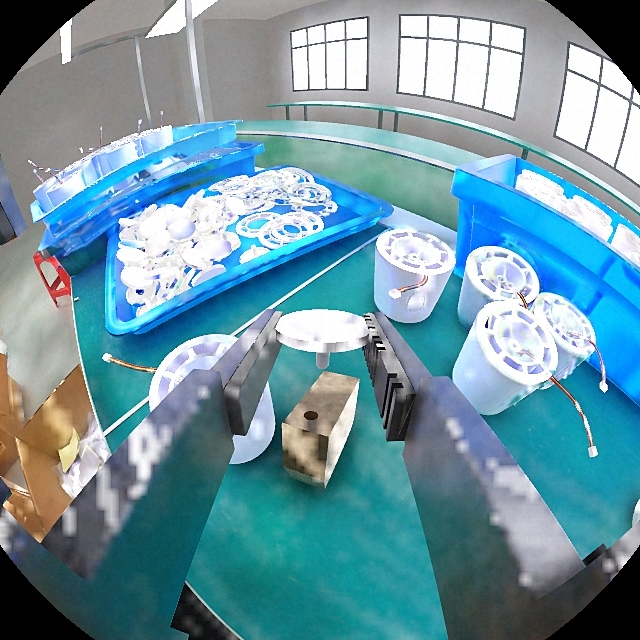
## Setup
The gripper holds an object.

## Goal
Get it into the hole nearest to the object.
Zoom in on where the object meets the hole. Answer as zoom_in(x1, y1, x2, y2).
zoom_in(220, 280, 380, 440)
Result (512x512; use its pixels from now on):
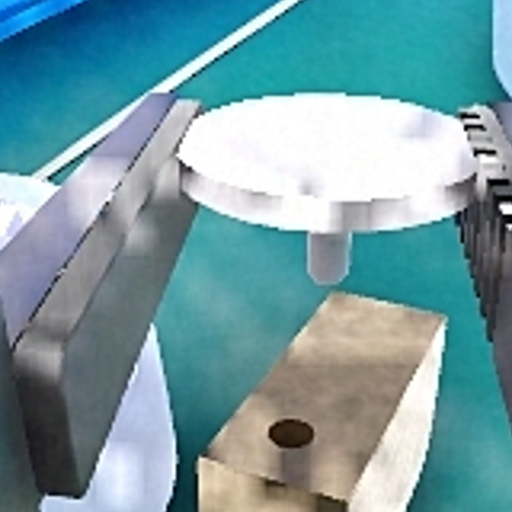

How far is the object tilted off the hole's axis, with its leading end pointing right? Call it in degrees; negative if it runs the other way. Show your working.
Leading end at [327, 278]
10 mm back along its center line: [330, 194]
If it were straight, that would be at [333, 195]
The difference has a component of 2.8 px left
At about 9.49 px/mm, that's 2.8 / 9.49 = 0.3 mm
Its tail end leans asin(0.3 / 10) = 2° that way, so its leading end points right
=> 2

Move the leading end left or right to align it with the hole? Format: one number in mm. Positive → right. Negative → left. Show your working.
Leading end at [327, 278], hole at [291, 433]
Gap along the axis ≈ 22.3 mm
Pushed straight in, it lands at [316, 436]
Its miss has a component of 25.8 px right
Scale that way ≈ 8.18 px/mm
Offset = 25.8 / 8.18 = 3.2 mm
=> -3.2

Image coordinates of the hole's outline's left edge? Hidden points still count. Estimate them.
[267, 431]

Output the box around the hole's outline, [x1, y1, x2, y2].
[267, 419, 315, 448]

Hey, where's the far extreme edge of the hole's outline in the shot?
[292, 419]

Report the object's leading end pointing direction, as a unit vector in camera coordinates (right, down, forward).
[-0.02, 0.95, 0.30]

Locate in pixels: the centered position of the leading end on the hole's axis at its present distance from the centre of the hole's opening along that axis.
[299, 275]
